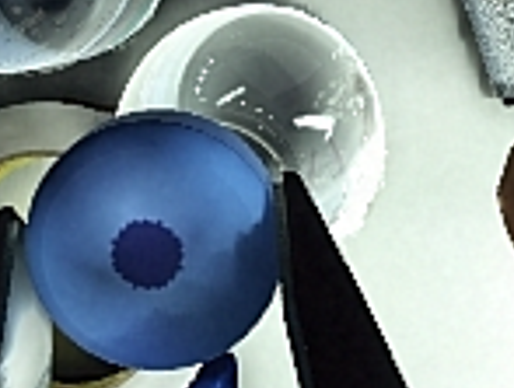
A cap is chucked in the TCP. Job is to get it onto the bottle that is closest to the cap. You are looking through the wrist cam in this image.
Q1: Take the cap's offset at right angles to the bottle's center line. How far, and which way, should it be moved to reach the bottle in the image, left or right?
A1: 2 mm right
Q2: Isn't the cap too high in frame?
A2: Yes
